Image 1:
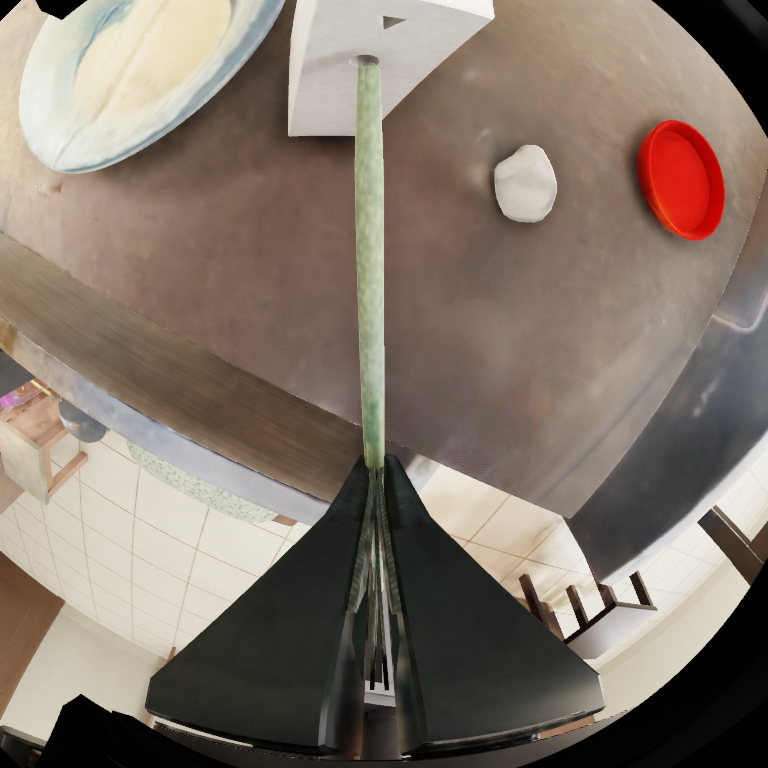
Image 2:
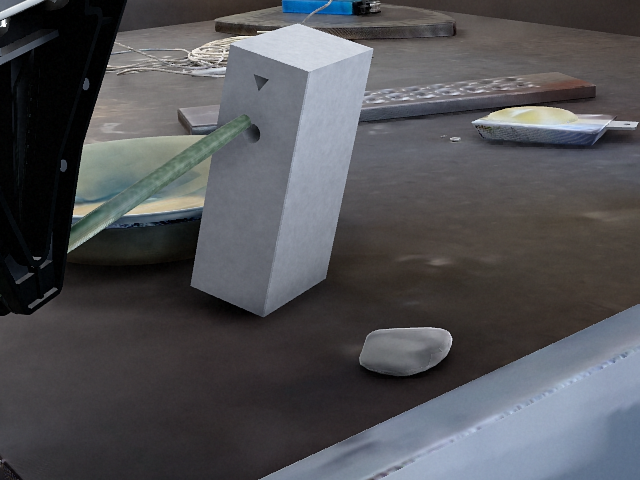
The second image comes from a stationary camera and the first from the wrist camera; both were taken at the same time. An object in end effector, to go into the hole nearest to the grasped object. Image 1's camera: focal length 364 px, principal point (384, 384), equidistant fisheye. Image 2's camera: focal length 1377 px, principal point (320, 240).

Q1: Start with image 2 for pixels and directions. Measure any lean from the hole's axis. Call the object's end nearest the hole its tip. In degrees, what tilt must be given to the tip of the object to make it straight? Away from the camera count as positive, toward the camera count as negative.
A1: +4°
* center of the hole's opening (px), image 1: (364, 61)
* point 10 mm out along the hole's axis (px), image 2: (232, 140)
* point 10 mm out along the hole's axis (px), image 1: (364, 103)
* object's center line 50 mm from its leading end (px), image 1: (371, 315)
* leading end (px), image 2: (246, 119)
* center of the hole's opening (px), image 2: (251, 133)
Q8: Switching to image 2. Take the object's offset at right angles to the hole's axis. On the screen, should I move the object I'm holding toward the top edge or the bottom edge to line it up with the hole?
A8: bottom
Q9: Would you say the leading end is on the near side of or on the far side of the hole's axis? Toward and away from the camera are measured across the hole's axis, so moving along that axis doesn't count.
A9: near side
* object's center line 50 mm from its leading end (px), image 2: (144, 188)
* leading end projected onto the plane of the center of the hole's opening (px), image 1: (368, 50)
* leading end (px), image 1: (368, 63)
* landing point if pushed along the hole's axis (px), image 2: (252, 117)
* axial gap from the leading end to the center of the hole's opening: 3.1 mm
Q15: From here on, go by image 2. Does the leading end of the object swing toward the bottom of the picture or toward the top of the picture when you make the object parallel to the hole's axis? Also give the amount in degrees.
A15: down, 8°
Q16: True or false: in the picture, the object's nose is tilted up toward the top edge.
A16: True
